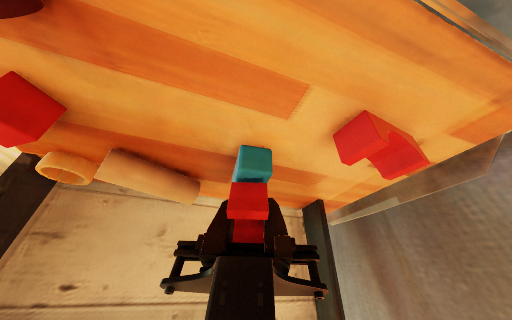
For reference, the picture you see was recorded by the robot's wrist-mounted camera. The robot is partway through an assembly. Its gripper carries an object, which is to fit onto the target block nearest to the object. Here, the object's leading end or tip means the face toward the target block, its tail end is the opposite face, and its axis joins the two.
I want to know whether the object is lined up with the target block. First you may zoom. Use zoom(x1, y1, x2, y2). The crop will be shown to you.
zoom(200, 160, 300, 260)
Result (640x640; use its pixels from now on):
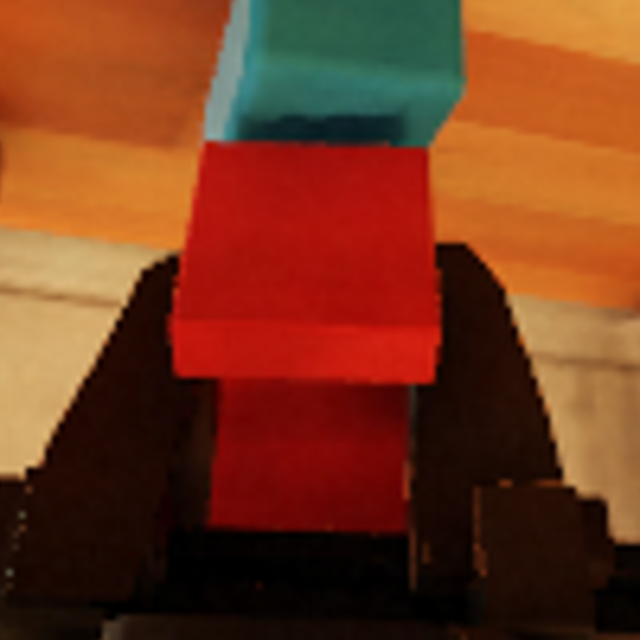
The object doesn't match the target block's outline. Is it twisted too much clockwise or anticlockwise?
anticlockwise
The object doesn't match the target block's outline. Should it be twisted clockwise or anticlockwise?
clockwise
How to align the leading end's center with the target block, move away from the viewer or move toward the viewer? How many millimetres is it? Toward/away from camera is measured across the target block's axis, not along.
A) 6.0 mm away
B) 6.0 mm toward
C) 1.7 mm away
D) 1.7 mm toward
B
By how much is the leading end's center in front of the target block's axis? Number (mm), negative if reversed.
-6.0
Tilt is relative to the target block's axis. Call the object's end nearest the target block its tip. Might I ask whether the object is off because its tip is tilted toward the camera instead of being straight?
No
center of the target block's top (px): (313,182)
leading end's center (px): (315,290)
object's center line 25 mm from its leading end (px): (306,450)
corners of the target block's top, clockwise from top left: (248,68), (469,97), (359,265), (192,248)
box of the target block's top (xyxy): [192, 68, 469, 265]
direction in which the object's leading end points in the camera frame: [0.01, -0.60, 0.80]
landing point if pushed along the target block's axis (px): (318,199)
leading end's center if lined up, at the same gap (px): (310,275)
